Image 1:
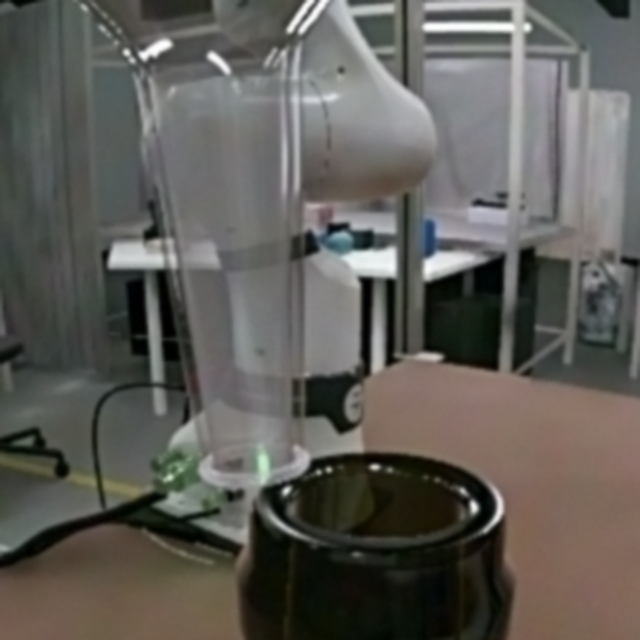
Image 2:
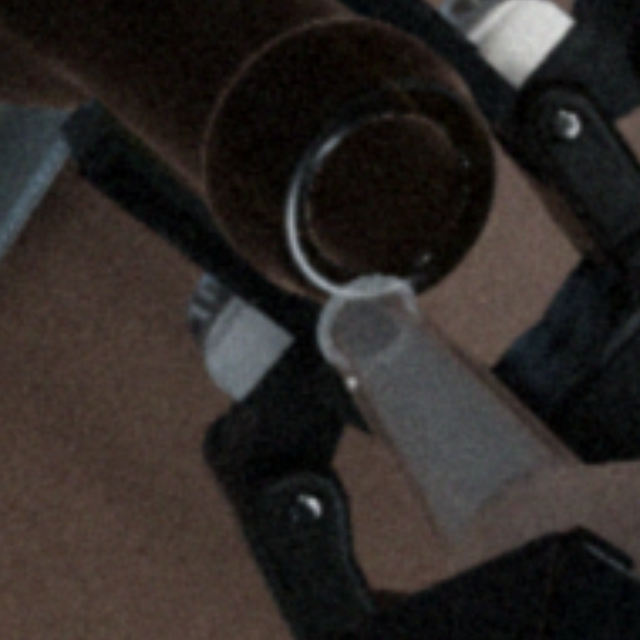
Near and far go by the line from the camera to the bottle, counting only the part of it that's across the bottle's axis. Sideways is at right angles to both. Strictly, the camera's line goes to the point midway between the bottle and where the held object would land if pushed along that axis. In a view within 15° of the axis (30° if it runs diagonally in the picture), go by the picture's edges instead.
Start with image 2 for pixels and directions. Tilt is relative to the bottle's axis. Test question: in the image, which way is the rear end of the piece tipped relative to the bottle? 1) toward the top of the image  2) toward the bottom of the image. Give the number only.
2

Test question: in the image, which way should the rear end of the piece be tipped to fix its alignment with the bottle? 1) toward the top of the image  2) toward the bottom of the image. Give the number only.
1

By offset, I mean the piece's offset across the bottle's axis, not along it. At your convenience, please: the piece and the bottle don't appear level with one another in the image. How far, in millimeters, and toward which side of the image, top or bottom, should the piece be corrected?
Toward the top, 11.9 mm

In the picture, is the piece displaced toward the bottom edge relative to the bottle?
Yes

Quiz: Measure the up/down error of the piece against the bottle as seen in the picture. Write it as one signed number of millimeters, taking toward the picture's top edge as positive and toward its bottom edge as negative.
-11.9 mm
